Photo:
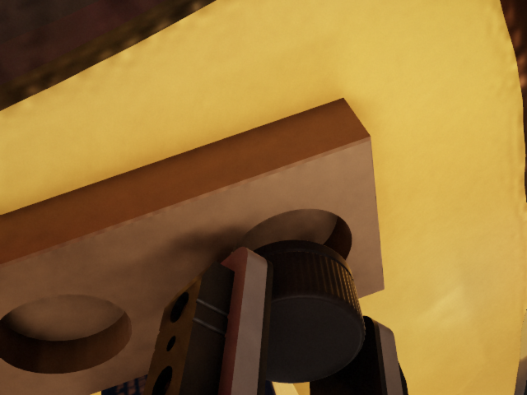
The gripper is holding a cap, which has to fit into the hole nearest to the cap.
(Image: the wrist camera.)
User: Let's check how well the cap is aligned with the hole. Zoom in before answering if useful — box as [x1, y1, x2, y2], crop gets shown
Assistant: [110, 100, 400, 390]
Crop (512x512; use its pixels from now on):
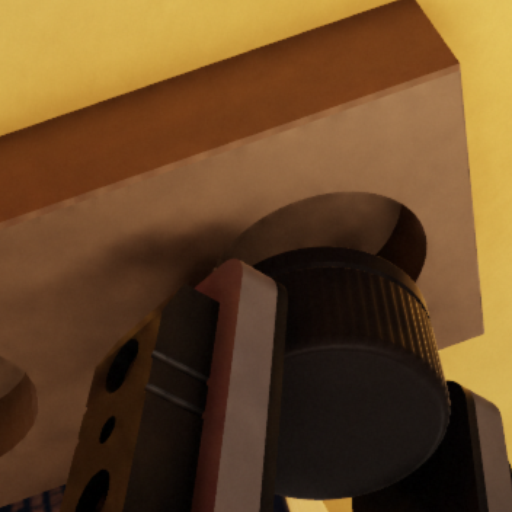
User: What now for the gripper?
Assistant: Swing the cap's rear end 10 degrees to the right and 10 degrees further from the camera, pivoting on its leading end. Shift the cap 3 mm to the right and 1 mm nearer to the camera. Then guide it straight in.
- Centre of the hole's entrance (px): (319, 276)
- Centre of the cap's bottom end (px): (317, 329)
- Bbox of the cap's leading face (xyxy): [207, 244, 427, 404]
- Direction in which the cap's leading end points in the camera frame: [-0.05, -0.57, 0.82]
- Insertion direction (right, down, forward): [-0.26, -0.65, 0.71]
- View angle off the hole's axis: 51 degrees
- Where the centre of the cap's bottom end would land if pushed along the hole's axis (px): (302, 288)
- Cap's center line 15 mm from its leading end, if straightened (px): (352, 421)
